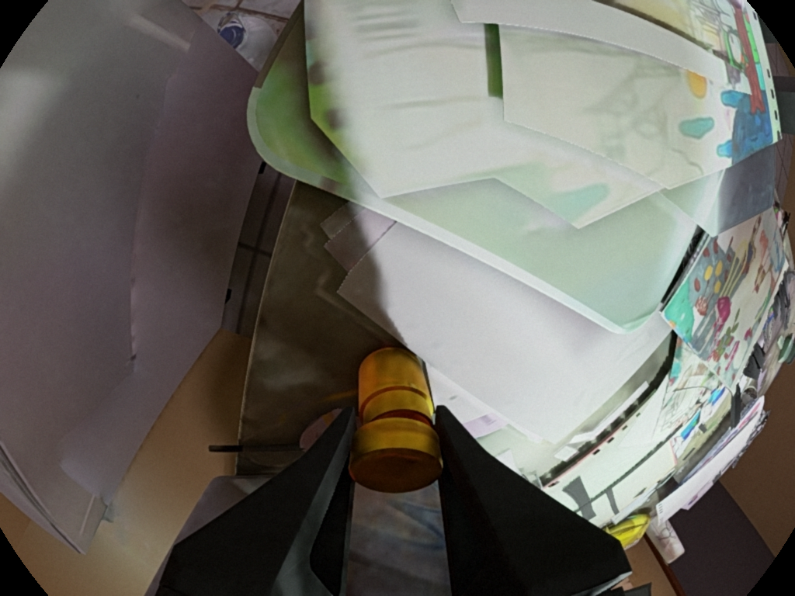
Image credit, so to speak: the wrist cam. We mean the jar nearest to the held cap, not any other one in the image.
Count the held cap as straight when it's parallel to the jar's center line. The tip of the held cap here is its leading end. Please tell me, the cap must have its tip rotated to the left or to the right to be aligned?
To the left.

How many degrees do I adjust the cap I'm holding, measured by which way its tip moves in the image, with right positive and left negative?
-5.4°

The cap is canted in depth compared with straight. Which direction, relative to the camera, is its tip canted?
Toward the camera

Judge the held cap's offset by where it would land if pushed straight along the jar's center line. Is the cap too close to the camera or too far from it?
Too close

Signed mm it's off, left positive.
1.8 mm

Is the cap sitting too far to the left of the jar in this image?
Yes

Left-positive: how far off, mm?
1.8 mm
